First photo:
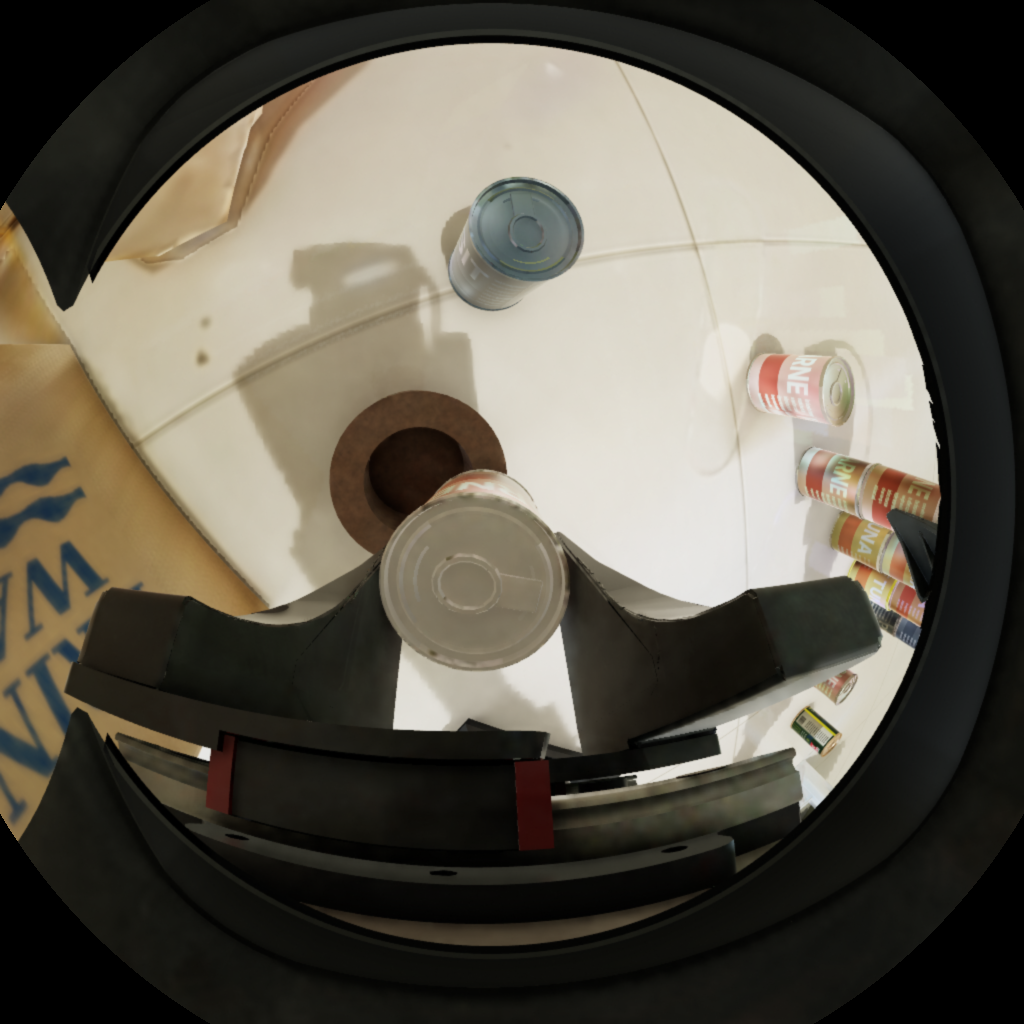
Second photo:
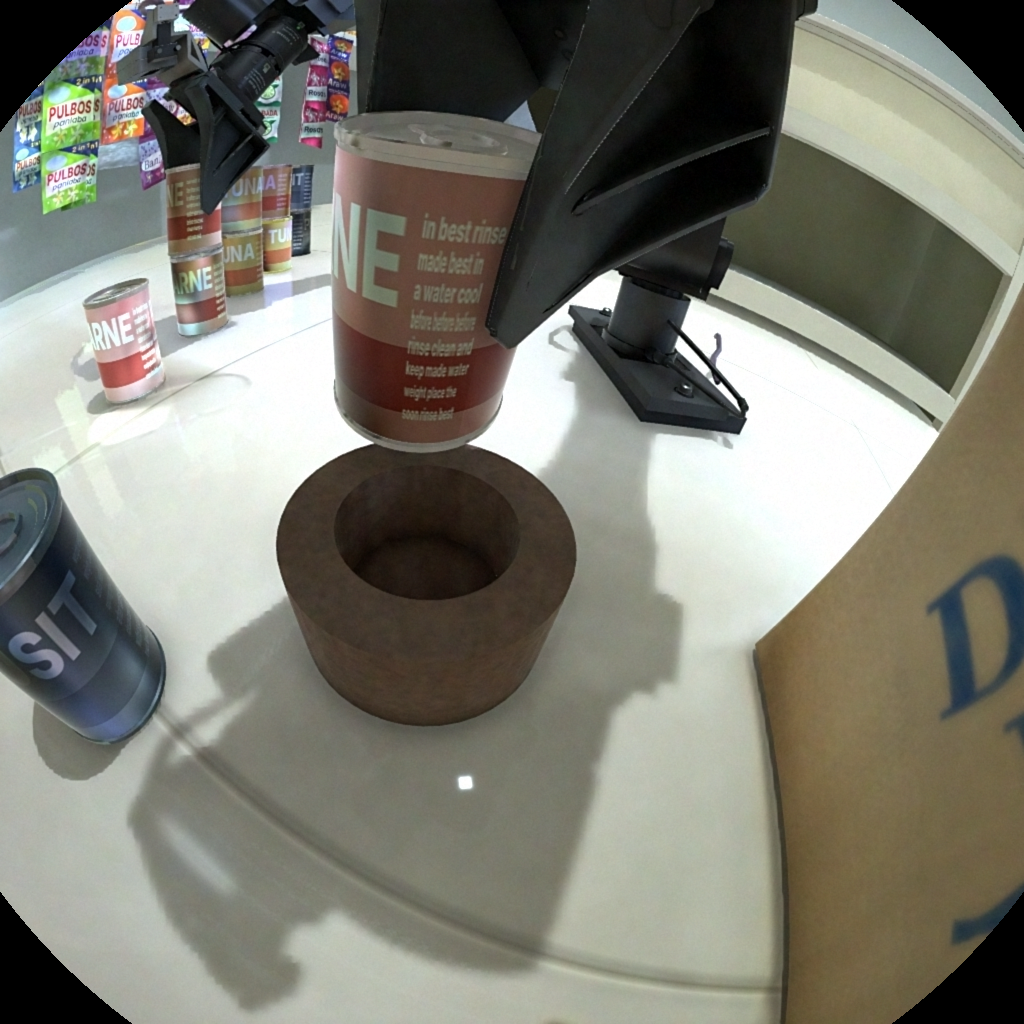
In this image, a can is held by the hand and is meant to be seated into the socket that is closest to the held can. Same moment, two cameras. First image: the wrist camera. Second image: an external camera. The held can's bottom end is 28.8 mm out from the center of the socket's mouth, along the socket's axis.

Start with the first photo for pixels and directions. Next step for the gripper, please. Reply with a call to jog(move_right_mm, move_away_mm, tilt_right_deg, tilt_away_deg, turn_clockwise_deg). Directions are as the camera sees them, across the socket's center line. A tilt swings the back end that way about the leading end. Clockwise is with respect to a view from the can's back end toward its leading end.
jog(-20.0, -24.0, 9, 12, 0)
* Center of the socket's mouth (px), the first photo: (419, 483)
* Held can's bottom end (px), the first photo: (482, 527)
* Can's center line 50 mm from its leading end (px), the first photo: (478, 557)
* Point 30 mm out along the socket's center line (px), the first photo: (422, 498)
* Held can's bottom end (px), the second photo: (418, 388)
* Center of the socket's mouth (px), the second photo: (427, 522)
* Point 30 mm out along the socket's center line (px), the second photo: (433, 440)
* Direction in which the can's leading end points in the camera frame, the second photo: [-0.23, 0.52, 0.82]
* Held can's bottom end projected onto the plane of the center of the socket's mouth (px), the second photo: (414, 460)
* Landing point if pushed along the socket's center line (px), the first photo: (471, 509)
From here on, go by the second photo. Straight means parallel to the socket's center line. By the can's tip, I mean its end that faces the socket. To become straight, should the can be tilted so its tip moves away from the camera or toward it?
It should be tilted so its tip moves toward the camera.
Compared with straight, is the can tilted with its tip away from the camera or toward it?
It's tilted with its tip away from the camera.
